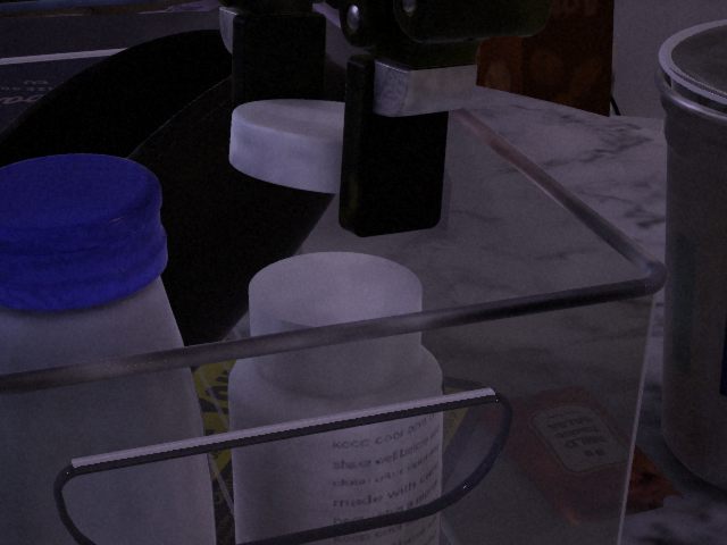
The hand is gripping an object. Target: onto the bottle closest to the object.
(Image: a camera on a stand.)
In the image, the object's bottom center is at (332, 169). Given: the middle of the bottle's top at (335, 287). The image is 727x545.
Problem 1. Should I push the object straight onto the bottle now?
No. Tilt the object's back end 6° left and 8° toward the camera, pivoting on its bottom. Then push it straight on.
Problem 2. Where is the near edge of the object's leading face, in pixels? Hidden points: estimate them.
(334, 194)
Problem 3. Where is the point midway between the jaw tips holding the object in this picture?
(328, 204)
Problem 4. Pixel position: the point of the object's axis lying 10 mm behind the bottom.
(337, 125)
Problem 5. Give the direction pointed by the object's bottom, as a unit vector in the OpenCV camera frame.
[-0.11, 0.95, 0.29]
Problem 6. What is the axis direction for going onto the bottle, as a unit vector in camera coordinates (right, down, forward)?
[0.00, 0.90, 0.43]
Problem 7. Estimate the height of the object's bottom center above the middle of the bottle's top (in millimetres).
29.6 mm
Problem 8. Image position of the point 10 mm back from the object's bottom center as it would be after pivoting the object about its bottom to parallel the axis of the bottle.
(332, 127)
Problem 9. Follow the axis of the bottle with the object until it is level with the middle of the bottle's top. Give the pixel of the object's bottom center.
(333, 287)
